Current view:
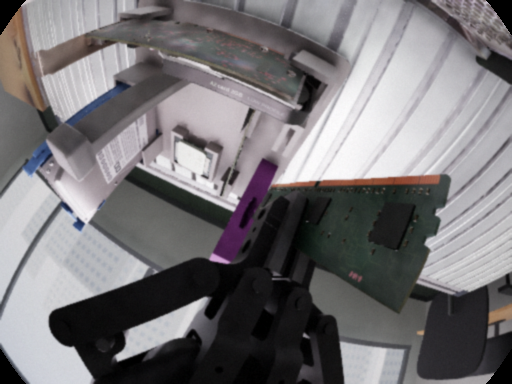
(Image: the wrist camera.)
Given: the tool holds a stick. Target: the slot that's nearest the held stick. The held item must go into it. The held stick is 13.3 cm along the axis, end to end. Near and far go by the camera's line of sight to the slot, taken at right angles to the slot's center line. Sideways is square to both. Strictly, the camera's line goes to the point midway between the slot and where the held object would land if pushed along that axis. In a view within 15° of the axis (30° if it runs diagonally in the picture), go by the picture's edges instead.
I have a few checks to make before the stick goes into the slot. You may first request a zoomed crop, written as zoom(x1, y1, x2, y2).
zoom(170, 10, 420, 260)
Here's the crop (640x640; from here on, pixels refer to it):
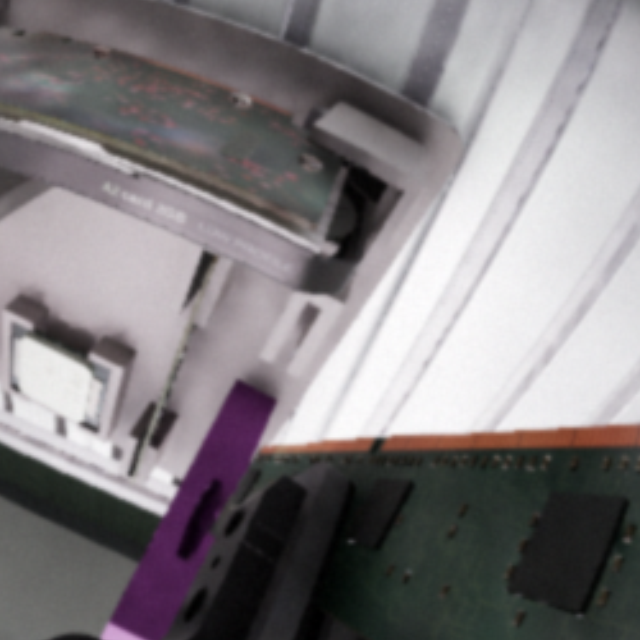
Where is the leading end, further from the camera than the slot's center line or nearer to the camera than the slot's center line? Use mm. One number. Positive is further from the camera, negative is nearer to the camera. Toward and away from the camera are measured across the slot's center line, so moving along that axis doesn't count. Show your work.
Leading end at [236, 490], slot at [202, 517]
Gap along the axis ≈ 26.9 mm
Pushed straight in, it lands at [210, 528]
Its miss has a component of 4.7 px nearer to the camera
Scale that way ≈ 2.49 px/mm
Offset = 4.7 / 2.49 = 1.9 mm
Answer: -1.9
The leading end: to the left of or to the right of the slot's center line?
Right
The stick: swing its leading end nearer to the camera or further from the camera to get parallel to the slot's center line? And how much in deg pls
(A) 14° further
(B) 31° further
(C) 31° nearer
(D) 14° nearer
C
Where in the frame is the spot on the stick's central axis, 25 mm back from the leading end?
[260, 495]
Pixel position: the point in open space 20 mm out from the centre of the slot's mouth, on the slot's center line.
[220, 489]
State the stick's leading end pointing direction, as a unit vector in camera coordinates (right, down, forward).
[-0.22, -0.01, 0.98]
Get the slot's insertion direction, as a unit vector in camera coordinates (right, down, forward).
[-0.31, 0.52, 0.79]
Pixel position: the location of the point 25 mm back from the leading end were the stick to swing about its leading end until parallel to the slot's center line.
[268, 444]
